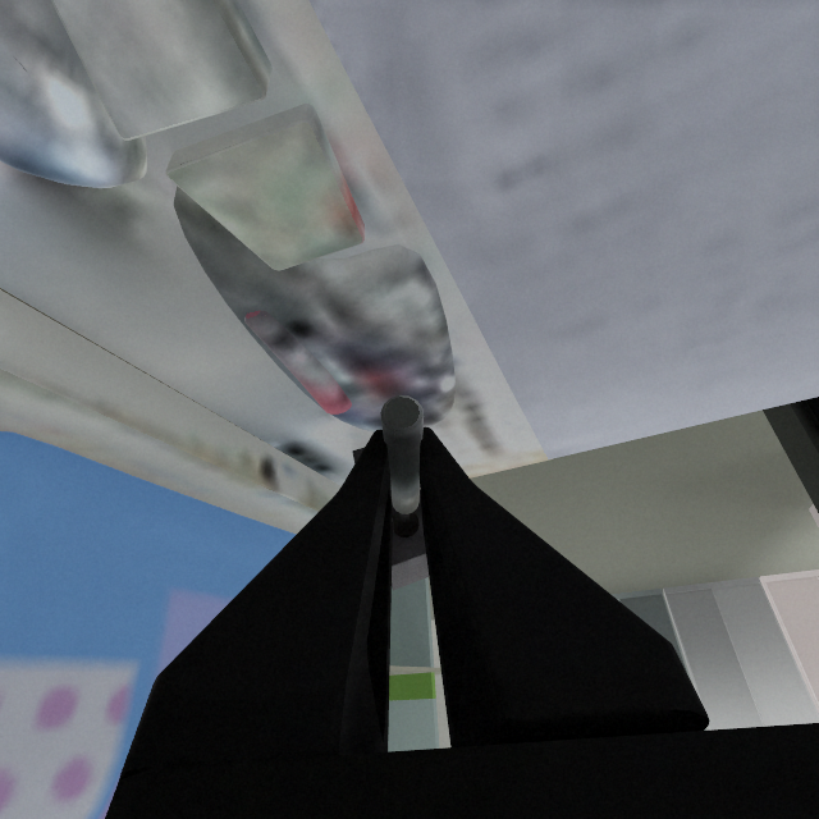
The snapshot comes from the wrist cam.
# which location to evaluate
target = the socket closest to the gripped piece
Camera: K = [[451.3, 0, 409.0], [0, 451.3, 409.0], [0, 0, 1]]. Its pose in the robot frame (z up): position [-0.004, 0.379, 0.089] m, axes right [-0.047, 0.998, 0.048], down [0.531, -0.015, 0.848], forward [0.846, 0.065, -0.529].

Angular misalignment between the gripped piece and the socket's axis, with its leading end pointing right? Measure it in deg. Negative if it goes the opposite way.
+1
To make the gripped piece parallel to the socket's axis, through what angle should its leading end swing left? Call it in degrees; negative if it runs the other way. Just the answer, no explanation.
+1
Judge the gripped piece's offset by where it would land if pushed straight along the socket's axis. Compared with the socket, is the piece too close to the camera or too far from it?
Too far
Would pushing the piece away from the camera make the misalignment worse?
Yes
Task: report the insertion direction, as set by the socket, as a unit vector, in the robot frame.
[1.00, 0.04, 0.00]
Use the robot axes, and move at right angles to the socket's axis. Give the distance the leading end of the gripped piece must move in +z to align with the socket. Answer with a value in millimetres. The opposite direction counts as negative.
+3
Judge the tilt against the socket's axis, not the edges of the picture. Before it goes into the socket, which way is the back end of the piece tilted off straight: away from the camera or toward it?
The back end is tilted 4° toward the camera.
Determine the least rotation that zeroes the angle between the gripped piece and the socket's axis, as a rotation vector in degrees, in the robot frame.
[0, -4, -1]
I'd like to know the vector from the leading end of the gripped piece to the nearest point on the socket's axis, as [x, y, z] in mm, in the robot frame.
[0.0, -0.3, 2.5]
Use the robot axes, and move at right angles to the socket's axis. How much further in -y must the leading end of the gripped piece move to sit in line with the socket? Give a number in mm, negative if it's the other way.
0
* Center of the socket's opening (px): (405, 523)
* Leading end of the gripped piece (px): (405, 501)
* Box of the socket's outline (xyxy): [391, 509, 419, 537]
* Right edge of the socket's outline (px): (419, 523)
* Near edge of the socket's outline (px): (405, 537)
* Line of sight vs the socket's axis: 18°
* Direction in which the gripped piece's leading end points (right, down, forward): [0.00, 0.47, 0.88]
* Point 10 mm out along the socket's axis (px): (405, 514)
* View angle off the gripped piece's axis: 16°
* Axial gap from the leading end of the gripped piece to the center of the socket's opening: 15 mm
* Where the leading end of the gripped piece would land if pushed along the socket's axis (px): (405, 516)
